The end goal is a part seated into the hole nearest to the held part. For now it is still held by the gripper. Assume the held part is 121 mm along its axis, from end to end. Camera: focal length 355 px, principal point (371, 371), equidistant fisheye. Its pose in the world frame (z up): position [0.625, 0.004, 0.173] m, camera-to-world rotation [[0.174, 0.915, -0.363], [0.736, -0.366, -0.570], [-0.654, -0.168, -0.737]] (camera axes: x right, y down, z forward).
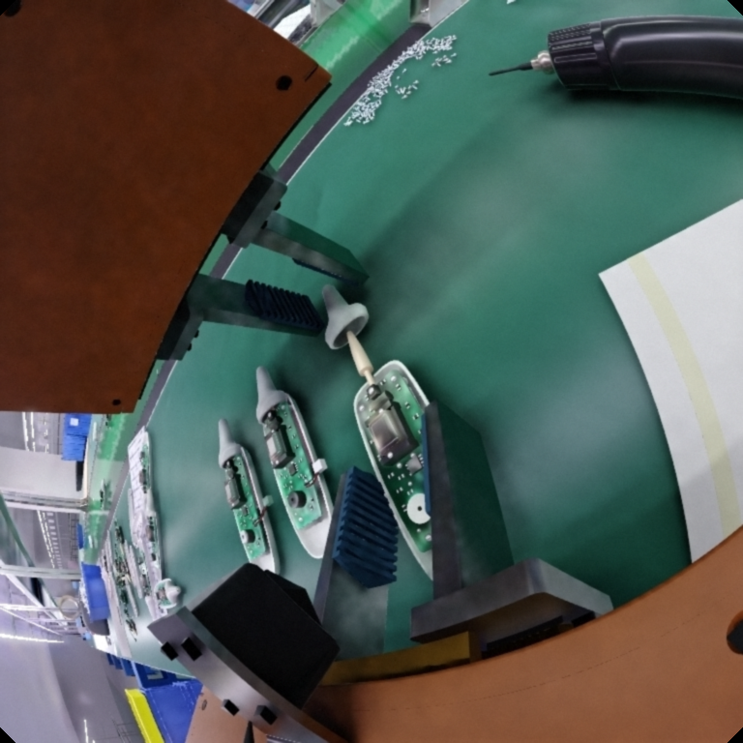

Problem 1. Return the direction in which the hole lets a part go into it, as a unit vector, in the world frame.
[-0.96, -0.29, 0.00]
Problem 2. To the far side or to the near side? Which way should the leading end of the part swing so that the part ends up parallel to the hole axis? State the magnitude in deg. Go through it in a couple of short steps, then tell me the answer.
If it were straight, the part would be seen about 52° from end-on
It's seen about 48° from end-on
Its tail end leans 52 - 48 = 4° to the near side, so its leading end points to the far side
So: near side, 4°
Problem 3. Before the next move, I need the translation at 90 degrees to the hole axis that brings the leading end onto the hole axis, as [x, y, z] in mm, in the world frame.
[0.1, -0.4, -0.9]
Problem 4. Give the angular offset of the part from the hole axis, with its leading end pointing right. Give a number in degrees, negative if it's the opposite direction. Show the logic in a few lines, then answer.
Leading end at (349, 333)
50 mm back along its center line: (388, 419)
If it were straight, that would be at (392, 421)
The difference has a component of 3.3 px left
At about 2.51 px/mm, that's 3.3 / 2.51 = 1.3 mm
Its tail end leans asin(1.3 / 50) = 1° that way, so its leading end points right
So: 1
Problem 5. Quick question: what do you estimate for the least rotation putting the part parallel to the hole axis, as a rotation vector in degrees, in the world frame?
[-1, 4, -1]
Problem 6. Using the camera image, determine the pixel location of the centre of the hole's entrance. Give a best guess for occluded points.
(349, 332)
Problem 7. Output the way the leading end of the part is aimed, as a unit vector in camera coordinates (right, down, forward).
[-0.34, -0.74, 0.58]
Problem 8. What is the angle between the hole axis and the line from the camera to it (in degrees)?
52°
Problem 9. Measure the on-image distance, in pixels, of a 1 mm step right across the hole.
2.1
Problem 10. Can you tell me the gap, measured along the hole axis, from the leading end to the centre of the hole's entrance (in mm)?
1.4 mm
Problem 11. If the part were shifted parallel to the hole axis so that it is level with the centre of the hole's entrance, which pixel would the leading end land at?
(348, 331)
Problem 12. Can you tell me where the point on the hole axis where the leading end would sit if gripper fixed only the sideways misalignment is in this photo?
(350, 334)
